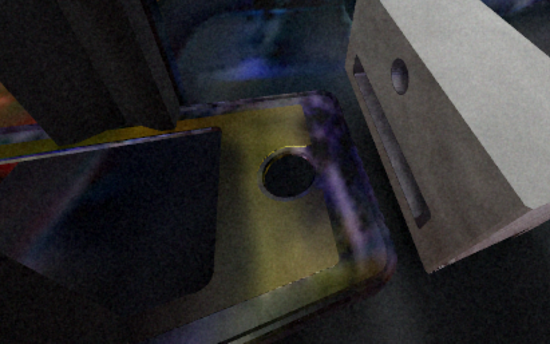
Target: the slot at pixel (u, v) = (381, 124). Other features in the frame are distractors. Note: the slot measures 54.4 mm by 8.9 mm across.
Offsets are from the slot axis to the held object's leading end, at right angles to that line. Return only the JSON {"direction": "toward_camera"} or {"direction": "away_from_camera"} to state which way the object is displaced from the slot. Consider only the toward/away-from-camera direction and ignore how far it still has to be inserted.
{"direction": "toward_camera"}

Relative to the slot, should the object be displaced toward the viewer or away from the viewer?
Away from the viewer

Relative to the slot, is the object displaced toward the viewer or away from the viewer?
Toward the viewer

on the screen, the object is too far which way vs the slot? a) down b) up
a
